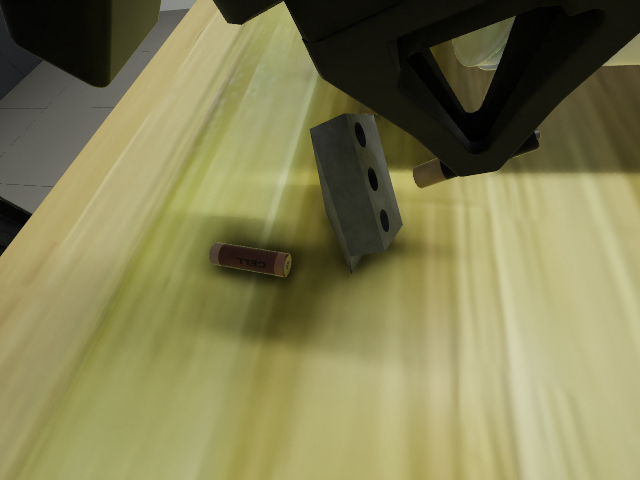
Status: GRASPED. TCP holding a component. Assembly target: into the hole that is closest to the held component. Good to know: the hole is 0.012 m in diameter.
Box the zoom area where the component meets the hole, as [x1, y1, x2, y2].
[350, 130, 460, 240]
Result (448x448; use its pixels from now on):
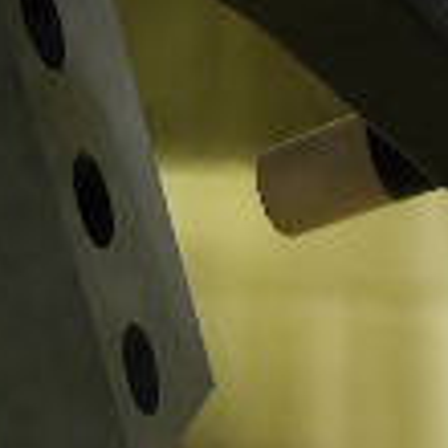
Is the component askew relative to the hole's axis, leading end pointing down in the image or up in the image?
down
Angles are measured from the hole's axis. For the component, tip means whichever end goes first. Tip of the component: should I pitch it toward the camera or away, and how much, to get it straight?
Toward, 9°
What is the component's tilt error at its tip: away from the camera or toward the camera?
The tip is off by 9° away from the camera.
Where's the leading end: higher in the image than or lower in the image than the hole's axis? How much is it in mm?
lower, 5 mm
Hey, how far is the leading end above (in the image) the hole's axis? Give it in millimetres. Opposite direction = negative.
-5
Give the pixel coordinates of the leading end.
[275, 195]
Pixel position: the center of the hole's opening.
[93, 200]
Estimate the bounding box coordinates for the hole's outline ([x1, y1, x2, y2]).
[72, 151, 113, 249]
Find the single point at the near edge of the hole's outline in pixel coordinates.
[76, 204]
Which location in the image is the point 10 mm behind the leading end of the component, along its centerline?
[365, 162]
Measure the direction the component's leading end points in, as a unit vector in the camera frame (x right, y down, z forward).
[-0.72, 0.20, 0.67]
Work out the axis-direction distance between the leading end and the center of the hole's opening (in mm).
20 mm
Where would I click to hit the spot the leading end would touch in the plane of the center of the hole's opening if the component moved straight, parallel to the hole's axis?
[105, 241]
